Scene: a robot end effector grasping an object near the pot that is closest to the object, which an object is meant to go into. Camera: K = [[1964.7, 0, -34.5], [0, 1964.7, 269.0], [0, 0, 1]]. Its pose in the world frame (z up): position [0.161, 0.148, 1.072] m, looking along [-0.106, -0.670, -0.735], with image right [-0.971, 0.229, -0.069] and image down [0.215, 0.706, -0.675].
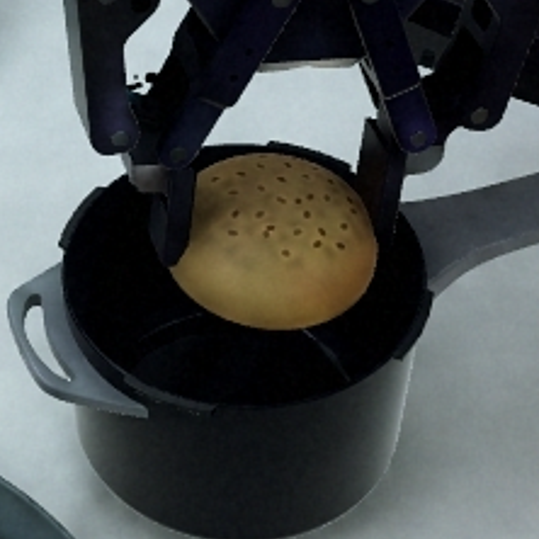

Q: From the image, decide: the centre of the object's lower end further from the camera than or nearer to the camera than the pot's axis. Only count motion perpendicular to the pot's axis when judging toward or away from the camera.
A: Further

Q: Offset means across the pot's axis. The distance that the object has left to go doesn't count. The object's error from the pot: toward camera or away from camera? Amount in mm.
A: Away from camera, 5 mm.

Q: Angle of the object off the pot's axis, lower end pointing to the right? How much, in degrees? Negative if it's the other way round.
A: -5

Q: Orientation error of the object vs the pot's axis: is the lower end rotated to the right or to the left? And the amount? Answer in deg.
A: Left, 5°

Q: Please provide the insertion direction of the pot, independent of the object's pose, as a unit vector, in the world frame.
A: [0.00, 0.00, -1.00]

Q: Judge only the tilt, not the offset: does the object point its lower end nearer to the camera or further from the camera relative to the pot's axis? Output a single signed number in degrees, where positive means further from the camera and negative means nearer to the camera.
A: -1

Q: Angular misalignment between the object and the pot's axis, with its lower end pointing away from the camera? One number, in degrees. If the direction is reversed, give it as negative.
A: -1

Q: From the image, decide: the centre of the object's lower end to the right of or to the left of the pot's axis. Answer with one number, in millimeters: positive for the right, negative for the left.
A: 8

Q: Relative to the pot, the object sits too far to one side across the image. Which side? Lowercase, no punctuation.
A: right

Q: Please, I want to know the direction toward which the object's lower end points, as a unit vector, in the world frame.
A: [0.10, -0.01, -1.00]

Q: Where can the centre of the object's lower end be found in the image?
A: (268, 251)

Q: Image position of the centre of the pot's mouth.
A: (242, 269)

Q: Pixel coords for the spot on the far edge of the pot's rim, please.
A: (250, 147)

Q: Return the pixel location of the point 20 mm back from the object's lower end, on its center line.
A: (277, 206)

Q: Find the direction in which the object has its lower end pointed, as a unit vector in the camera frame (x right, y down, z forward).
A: [-0.03, 0.68, 0.73]

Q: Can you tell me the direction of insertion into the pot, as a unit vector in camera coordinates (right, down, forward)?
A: [0.07, 0.67, 0.73]

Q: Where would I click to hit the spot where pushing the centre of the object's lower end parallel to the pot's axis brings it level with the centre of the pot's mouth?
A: (268, 260)

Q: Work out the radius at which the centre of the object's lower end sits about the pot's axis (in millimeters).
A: 9 mm
